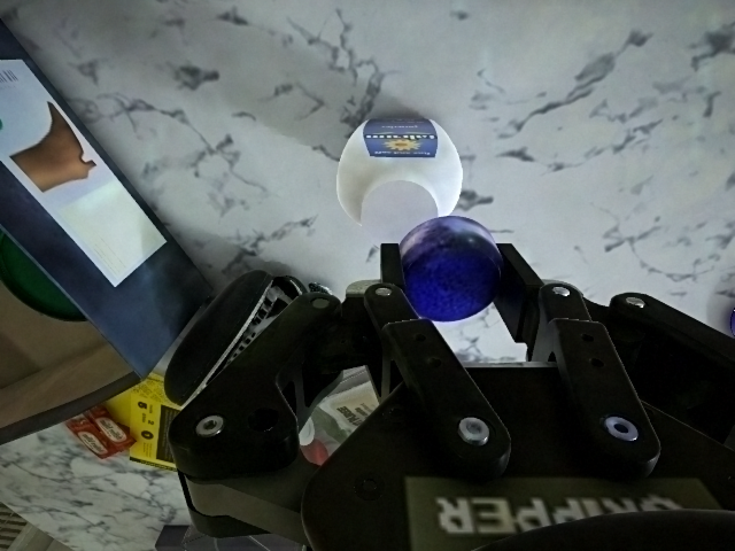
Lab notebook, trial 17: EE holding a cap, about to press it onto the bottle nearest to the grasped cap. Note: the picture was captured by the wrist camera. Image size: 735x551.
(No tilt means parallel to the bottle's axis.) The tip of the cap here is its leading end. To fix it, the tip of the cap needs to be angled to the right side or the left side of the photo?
It needs to be angled to the right side.
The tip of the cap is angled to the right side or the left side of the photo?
It is angled to the left side.
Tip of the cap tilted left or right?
Left
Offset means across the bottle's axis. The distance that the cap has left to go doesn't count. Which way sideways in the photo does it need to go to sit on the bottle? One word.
left
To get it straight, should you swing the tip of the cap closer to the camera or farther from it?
farther
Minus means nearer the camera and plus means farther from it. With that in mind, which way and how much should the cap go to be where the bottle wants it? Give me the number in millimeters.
-5.3 mm
